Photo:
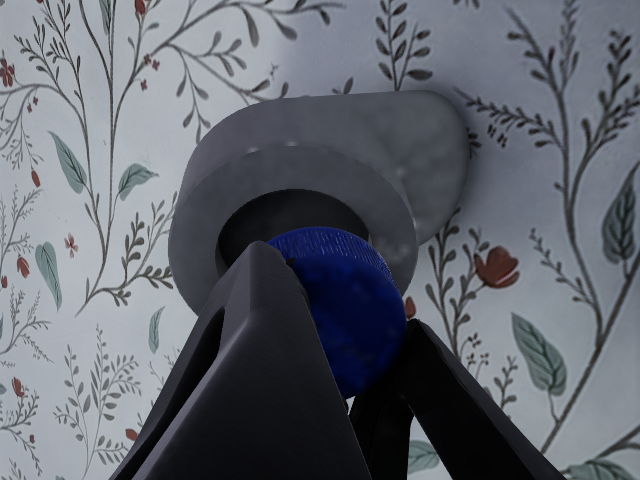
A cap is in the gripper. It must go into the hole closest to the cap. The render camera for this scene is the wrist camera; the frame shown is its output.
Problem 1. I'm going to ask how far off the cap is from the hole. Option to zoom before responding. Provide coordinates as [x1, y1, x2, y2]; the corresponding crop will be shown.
[190, 80, 550, 440]
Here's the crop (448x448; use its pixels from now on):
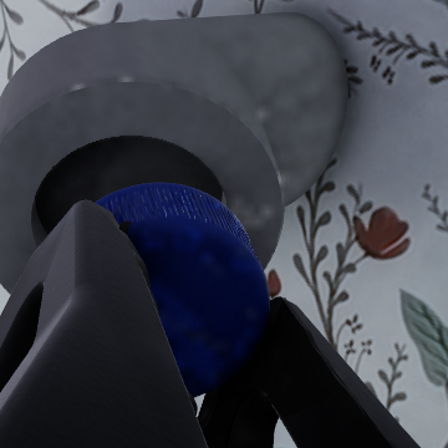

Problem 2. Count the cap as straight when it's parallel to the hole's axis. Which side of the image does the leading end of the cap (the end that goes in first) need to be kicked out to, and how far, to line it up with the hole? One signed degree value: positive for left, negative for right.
-6°

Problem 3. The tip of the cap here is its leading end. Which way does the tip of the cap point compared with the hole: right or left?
Left

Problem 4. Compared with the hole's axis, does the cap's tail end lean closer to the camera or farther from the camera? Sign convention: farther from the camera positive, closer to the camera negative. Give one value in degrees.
-8

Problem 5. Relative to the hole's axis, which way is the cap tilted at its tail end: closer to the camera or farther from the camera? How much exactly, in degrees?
Closer, 8°

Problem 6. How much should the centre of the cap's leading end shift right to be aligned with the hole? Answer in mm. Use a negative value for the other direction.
-3

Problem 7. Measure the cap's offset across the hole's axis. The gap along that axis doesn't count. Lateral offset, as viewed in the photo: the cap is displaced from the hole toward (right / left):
Right

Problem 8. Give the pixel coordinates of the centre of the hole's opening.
(130, 222)

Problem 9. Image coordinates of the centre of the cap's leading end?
(153, 275)

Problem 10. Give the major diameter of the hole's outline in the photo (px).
196 px

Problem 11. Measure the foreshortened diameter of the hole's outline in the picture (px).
163 px

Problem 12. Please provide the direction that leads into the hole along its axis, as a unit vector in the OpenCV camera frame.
[-0.06, -0.53, 0.85]

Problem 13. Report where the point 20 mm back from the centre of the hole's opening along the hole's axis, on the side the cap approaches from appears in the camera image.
(133, 300)

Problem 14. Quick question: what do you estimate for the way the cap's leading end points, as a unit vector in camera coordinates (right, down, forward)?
[-0.15, -0.40, 0.90]

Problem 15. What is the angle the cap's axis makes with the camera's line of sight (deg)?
30°

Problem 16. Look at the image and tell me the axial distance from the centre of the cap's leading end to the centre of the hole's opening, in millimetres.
15 mm

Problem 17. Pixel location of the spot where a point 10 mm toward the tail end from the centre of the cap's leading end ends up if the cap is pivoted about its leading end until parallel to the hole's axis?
(157, 319)

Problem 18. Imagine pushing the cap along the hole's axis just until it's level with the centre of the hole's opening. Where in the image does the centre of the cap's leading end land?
(149, 220)
